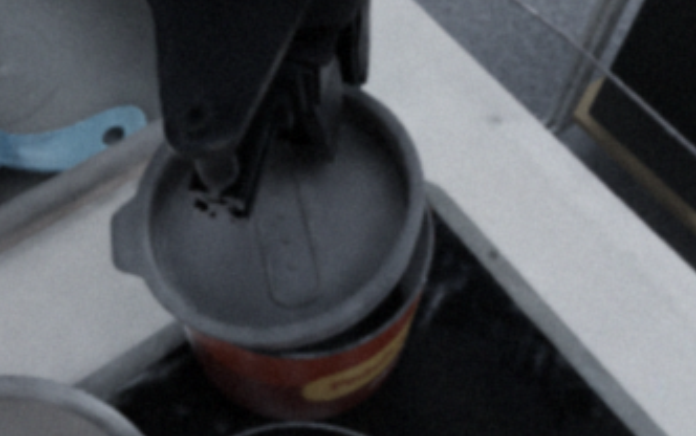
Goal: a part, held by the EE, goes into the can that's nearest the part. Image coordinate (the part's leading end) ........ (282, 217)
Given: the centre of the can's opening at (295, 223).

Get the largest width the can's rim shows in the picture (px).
264 px
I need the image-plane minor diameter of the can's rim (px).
237 px
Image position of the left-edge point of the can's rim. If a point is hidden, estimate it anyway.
(163, 225)
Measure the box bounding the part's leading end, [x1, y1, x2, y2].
[156, 106, 420, 350]
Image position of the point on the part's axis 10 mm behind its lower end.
(271, 196)
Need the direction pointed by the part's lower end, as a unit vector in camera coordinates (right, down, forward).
[0.27, 0.57, 0.78]
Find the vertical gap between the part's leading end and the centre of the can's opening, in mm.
8.9 mm
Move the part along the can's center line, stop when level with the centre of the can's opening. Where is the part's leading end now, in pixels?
(283, 234)
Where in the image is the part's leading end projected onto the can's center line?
(295, 206)
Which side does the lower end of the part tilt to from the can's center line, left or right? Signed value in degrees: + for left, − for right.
-13
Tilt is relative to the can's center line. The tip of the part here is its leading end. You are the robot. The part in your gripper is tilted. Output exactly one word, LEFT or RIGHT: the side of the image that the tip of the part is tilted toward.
RIGHT
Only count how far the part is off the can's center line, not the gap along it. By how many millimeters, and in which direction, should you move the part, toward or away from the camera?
2.9 mm away from the camera
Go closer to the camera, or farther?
Farther.
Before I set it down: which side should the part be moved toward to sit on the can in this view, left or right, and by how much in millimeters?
Right, 2.9 millimeters
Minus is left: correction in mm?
2.9 mm
